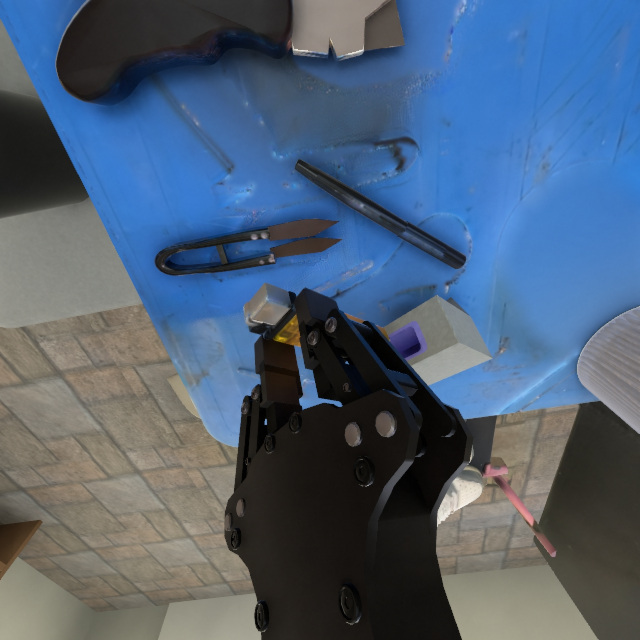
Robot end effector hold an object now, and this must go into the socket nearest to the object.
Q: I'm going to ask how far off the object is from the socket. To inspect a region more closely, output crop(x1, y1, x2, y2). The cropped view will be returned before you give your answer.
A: crop(270, 240, 490, 460)
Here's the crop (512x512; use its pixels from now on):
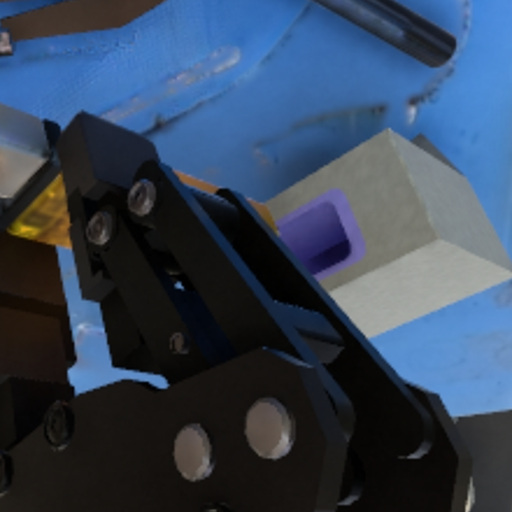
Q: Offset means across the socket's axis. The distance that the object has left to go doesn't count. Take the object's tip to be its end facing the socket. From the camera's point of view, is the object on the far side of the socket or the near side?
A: The far side
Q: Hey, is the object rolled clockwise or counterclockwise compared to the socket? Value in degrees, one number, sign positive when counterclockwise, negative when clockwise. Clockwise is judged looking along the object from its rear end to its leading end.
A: +6
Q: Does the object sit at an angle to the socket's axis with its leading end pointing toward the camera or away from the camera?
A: toward
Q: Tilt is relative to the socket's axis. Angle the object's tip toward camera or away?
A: away
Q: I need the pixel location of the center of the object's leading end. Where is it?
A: [242, 246]
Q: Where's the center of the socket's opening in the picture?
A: [293, 251]
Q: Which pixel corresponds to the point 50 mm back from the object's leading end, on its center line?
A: [91, 199]
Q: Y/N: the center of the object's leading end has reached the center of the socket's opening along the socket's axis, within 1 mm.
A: no
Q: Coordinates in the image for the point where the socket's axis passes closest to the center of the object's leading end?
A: [274, 244]
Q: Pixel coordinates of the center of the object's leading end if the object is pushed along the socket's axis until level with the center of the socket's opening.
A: [262, 252]
